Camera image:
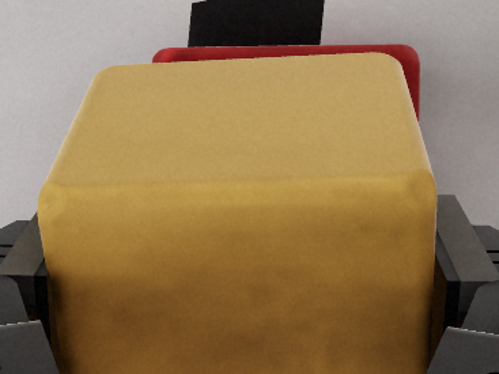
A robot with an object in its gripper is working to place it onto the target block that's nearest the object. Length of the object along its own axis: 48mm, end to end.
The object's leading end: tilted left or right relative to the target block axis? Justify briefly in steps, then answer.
Leading end at (252, 191)
30 mm back along its center line: (246, 285)
If it were straight, that would be at (255, 200)
The difference has a component of 8.5 px left
At about 7.14 px/mm, that's 8.5 / 7.14 = 1.2 mm
Its back end leans asin(1.2 / 30) = 2° that way, so its leading end points right
Answer: right
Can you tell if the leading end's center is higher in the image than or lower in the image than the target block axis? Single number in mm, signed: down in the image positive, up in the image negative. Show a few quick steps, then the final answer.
Leading end at (252, 191), target block at (285, 179)
Gap along the axis ≈ 12.3 mm
Pushed straight on, it lands at (251, 188)
Its miss has a component of 9.9 px down in the image
Scale that way ≈ 5.6 px/mm
Offset = 9.9 / 5.6 = 1.8 mm
Answer: 1.8
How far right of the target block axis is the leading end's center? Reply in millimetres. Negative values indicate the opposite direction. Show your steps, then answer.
Leading end at (252, 191), target block at (285, 179)
Gap along the axis ≈ 12.3 mm
Pushed straight on, it lands at (251, 188)
Its miss has a component of 34.6 px left
Scale that way ≈ 5.6 px/mm
Offset = 34.6 / 5.6 = 6.2 mm
Answer: -6.2
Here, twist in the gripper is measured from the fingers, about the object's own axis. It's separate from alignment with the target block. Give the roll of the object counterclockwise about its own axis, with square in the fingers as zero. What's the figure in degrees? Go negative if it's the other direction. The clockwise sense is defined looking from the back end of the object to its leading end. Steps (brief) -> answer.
Across its leading end, its midline runs from (112, 196) to (395, 186)
Square in the fingers, that would run from (112, 189) to (395, 194)
So it's rolled about 3° counterclockwise
Answer: 3
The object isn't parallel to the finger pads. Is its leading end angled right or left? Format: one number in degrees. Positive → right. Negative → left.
1
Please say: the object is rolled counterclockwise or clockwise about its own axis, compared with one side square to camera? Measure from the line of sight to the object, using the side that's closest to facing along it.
counterclockwise
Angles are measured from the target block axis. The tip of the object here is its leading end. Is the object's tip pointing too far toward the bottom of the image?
No
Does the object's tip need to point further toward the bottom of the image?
Yes
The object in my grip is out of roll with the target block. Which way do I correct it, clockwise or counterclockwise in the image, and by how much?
Clockwise, by 2°.
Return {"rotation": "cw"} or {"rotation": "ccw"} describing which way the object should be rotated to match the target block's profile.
{"rotation": "cw"}
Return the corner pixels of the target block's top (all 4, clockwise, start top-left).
(151, 48), (421, 43), (418, 308), (155, 309)
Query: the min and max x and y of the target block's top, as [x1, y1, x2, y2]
[151, 43, 421, 309]
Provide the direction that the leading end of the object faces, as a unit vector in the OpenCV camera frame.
[0.08, -0.49, 0.87]
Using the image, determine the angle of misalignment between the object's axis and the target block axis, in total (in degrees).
24°
